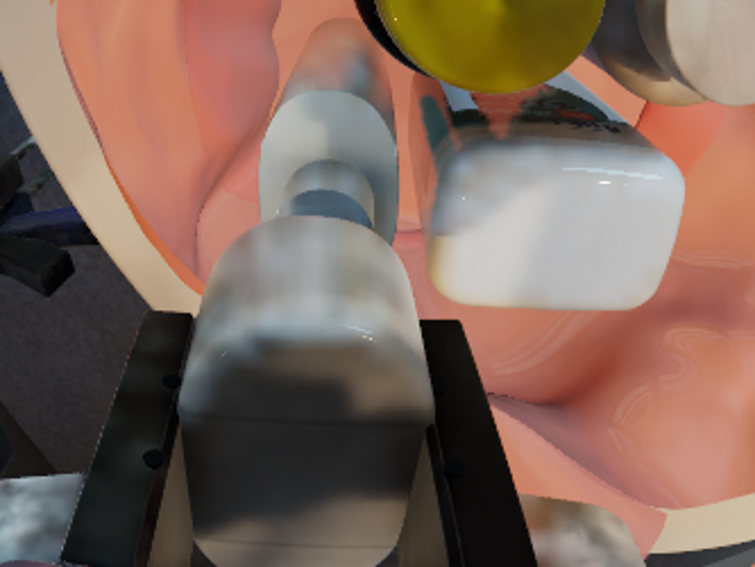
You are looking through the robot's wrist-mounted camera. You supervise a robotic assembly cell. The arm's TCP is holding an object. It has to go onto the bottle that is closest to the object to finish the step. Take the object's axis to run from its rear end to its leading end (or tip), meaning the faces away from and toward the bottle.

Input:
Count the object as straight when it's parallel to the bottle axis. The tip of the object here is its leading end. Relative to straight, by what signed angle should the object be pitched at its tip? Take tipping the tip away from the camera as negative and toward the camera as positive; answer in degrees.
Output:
+2.0°

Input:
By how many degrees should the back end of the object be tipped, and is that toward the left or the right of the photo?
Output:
5.0°, toward the left.

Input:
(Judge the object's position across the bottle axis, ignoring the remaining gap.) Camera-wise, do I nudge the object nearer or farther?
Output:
nearer
